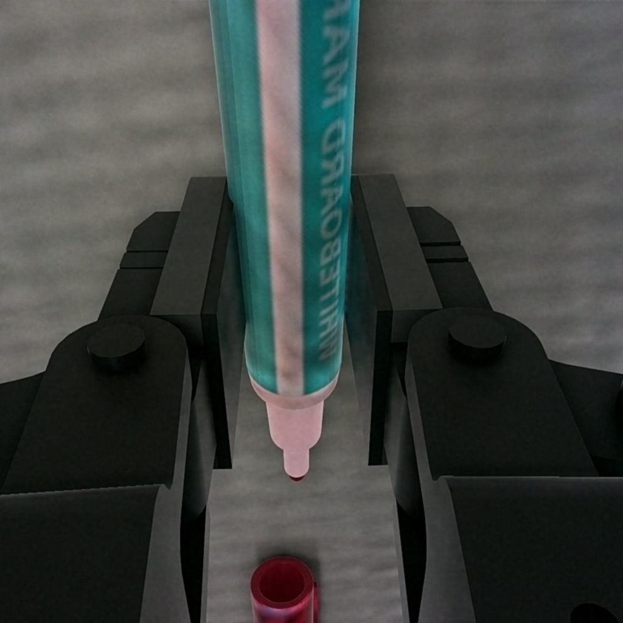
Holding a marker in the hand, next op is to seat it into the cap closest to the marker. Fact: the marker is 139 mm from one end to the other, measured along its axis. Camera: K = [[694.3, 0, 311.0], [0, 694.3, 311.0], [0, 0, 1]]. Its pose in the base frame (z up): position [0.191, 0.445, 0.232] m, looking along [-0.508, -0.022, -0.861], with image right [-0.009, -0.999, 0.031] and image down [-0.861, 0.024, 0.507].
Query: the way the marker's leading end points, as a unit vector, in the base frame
[-0.95, 0.00, -0.30]
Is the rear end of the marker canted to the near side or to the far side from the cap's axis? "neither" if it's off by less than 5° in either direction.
Near side
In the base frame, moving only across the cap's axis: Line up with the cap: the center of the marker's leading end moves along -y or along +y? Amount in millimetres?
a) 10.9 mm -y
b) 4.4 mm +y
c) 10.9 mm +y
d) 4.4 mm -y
b
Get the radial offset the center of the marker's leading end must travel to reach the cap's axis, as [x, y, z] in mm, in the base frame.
[0.0, 4.4, -2.5]
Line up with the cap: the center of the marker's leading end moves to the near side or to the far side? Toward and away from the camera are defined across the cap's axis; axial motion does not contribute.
Far side
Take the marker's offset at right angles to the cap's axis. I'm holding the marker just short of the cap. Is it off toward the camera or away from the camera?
It's off toward the camera.
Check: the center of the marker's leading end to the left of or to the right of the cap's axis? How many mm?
Right, 4.4 mm
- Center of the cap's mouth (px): [281, 581]
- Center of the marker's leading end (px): [296, 477]
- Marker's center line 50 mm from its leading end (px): [292, 326]
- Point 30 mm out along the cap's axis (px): [277, 492]
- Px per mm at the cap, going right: 4.1
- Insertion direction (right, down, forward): [0.01, 0.86, 0.51]
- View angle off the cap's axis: 38°
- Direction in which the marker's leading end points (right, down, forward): [0.00, 0.67, 0.74]
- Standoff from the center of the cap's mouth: 36.7 mm
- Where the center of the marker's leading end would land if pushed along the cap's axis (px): [299, 589]
